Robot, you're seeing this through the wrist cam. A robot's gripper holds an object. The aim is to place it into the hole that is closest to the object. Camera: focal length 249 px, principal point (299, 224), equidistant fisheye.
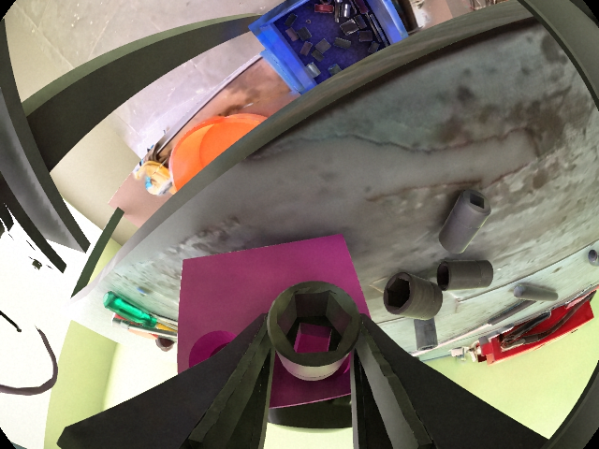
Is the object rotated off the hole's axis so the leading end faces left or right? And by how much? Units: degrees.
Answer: Left, 1 degree
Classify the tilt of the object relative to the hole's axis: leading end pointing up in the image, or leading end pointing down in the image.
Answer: Down
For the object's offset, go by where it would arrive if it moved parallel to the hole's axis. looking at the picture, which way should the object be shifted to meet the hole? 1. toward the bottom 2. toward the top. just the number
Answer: 2
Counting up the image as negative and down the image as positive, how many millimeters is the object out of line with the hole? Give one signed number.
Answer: +1.4 mm
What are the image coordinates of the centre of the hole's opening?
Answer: (321, 347)
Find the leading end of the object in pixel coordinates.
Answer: (312, 349)
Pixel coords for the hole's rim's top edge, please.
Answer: (320, 315)
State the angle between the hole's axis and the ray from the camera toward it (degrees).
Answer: 12 degrees
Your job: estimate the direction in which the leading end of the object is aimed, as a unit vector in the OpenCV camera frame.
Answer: [0.03, 0.67, 0.74]
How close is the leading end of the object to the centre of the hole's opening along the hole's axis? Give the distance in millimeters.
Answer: Unclear when looking along the axis: roughly 0 to 8 mm. A side view would settle it.
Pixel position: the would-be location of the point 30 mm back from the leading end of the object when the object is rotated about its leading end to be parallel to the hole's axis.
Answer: (311, 331)
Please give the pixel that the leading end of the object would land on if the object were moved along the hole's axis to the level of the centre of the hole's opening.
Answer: (312, 350)
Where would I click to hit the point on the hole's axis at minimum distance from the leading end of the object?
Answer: (321, 346)
